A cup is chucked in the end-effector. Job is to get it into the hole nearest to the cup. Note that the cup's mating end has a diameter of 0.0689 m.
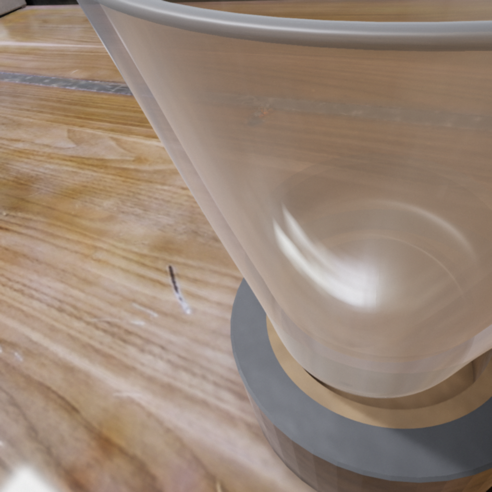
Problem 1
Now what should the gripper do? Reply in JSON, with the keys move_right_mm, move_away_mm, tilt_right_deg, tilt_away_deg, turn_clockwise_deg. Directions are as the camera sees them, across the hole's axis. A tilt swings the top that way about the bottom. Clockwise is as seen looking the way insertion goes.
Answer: {"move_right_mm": 4.4, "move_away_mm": 9.8, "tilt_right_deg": -3, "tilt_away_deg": 5, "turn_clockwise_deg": 0}
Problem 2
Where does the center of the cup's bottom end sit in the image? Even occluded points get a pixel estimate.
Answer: (367, 304)
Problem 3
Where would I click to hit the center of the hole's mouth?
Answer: (381, 309)
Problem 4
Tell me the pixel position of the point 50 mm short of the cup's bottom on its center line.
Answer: (387, 189)
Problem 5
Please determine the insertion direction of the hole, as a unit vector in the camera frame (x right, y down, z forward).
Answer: [0.17, 0.69, 0.70]
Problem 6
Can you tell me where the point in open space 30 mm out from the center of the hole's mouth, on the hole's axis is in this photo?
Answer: (387, 251)
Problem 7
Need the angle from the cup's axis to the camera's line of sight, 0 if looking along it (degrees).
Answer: 30.7 degrees
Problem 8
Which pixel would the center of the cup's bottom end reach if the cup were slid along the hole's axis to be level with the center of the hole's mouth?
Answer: (365, 331)
